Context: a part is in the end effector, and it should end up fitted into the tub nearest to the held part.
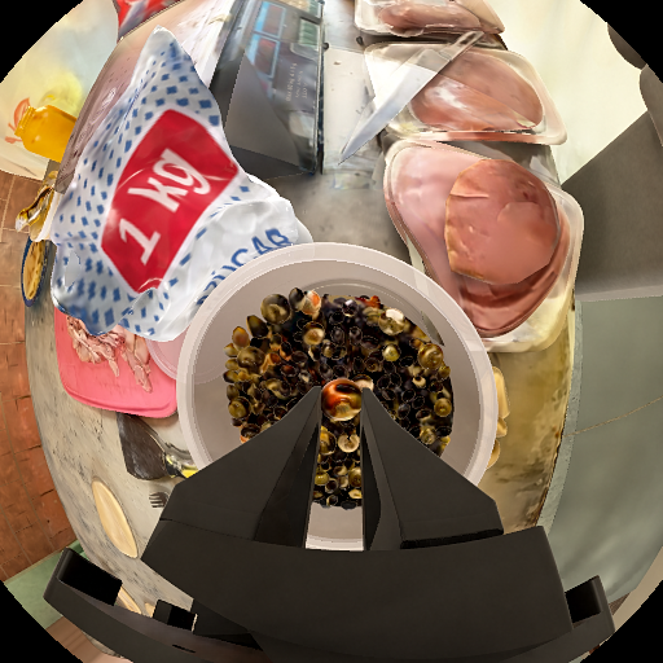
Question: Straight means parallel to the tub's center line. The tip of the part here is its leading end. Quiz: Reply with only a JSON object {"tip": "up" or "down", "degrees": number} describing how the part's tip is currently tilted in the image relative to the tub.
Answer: {"tip": "up", "degrees": 18}
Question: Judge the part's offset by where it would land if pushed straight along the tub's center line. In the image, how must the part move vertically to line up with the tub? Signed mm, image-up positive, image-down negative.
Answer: -27.3 mm
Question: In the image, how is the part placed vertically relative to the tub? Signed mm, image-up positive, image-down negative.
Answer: +27.3 mm
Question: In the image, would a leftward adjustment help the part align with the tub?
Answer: Yes
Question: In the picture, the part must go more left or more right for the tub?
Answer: More left
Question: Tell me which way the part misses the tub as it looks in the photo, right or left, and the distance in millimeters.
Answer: Right, 17.0 millimeters
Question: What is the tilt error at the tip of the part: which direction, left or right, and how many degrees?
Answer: Left, 15°
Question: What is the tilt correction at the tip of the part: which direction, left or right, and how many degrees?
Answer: Right, 15°
